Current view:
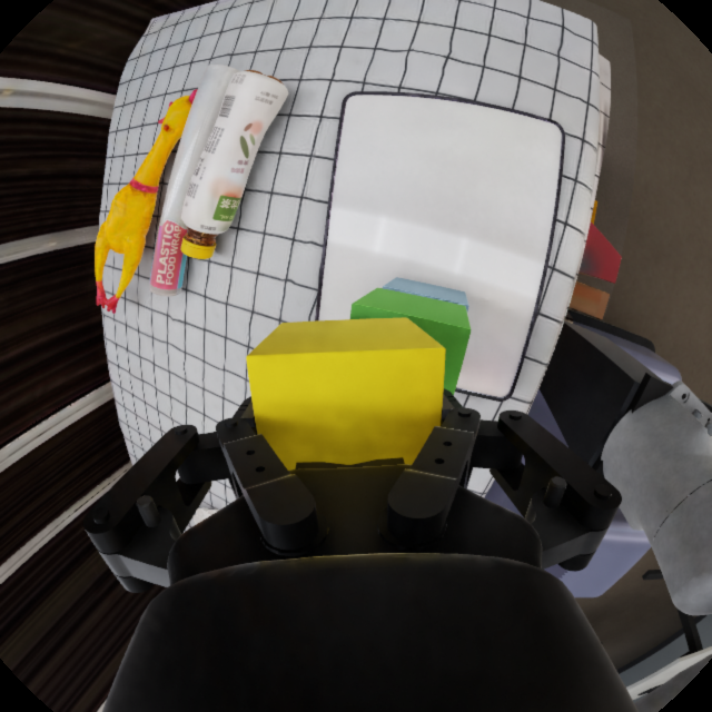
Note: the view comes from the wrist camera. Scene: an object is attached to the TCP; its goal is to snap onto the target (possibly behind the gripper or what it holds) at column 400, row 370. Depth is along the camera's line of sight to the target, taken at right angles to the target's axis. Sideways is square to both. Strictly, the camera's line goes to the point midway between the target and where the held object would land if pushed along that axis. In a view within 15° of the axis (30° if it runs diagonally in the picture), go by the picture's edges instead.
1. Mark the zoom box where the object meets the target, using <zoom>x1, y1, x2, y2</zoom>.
<zoom>200, 270, 520, 590</zoom>
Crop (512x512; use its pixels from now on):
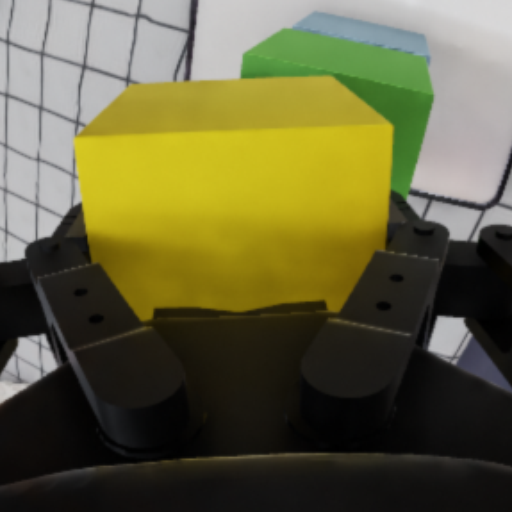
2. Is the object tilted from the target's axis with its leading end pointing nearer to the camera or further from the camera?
Further
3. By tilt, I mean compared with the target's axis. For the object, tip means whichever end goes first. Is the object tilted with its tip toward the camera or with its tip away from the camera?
It's tilted 13° with its tip away from the camera.
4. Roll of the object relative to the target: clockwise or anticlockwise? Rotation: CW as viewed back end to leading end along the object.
Anticlockwise
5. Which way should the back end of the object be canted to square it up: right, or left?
It should be canted left.
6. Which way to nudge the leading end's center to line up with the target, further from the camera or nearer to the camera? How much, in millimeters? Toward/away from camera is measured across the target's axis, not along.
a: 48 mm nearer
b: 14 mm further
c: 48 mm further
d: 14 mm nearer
d
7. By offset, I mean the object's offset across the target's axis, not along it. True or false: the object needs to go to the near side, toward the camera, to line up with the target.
True
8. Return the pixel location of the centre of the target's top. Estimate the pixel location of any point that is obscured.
(320, 161)
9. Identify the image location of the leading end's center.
(234, 175)
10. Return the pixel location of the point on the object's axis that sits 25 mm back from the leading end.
(236, 202)
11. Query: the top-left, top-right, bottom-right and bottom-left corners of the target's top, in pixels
(241, 52), (436, 93), (389, 259), (220, 217)
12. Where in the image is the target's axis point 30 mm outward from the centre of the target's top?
(306, 195)
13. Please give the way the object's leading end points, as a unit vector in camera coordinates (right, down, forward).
[-0.04, -0.27, 0.96]
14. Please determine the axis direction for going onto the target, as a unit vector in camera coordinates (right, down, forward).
[0.27, -0.33, 0.90]
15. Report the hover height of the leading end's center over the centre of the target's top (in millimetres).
17
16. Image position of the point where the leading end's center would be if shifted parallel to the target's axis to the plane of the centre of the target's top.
(248, 157)
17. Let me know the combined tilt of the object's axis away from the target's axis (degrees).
19
